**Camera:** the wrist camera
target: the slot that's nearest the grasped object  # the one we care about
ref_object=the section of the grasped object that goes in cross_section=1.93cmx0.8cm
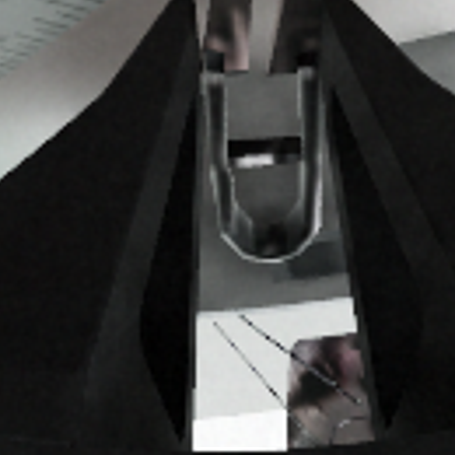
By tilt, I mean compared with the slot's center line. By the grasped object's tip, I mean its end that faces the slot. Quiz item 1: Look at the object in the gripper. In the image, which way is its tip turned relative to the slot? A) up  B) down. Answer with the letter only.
B

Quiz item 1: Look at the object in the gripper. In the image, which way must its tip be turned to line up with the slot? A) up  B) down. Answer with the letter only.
A

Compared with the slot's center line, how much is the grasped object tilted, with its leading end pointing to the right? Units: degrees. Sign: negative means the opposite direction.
-14

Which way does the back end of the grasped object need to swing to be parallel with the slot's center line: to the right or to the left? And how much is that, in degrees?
14° left

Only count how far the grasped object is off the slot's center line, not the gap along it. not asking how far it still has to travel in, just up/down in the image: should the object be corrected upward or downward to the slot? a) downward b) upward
a

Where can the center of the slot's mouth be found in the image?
(318,254)

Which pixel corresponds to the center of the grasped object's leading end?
(269,246)

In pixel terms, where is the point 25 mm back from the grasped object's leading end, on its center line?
(269,189)

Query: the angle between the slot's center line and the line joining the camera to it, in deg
13

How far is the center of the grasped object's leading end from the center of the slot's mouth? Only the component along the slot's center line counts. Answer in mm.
Can't tell exactly when looking along the axis: about 1 to 20 mm. A look from the side would help.

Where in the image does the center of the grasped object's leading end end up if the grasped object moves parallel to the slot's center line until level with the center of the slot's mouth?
(274,248)

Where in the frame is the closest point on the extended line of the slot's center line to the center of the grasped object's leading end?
(314,253)

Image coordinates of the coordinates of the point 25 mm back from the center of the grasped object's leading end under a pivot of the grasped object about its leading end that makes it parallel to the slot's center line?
(234,233)

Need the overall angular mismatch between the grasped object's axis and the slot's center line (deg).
26
